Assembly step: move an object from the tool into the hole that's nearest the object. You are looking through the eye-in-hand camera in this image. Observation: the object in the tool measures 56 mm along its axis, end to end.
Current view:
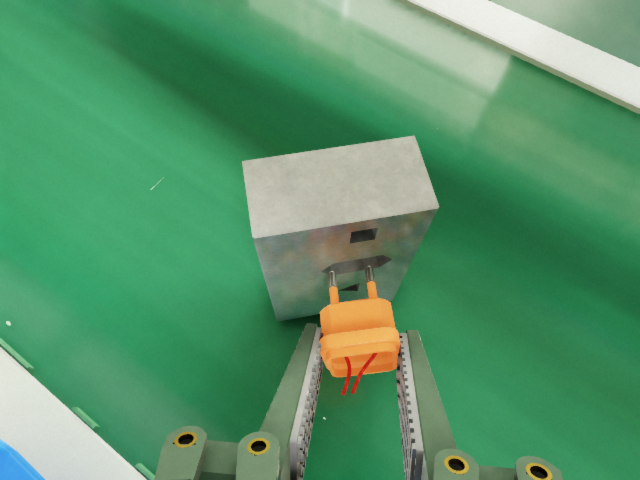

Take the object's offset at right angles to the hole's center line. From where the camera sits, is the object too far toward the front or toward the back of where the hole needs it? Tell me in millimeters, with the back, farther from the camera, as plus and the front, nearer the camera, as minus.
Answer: -3.5 mm

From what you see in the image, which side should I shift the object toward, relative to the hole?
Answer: The right

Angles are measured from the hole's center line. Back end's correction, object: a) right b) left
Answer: a

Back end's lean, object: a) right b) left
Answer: b

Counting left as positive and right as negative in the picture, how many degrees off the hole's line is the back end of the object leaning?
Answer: 5°

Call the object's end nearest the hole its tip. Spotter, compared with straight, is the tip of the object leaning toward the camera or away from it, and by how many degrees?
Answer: Away from the camera, 9°

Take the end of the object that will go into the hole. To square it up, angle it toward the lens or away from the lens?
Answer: Toward the lens
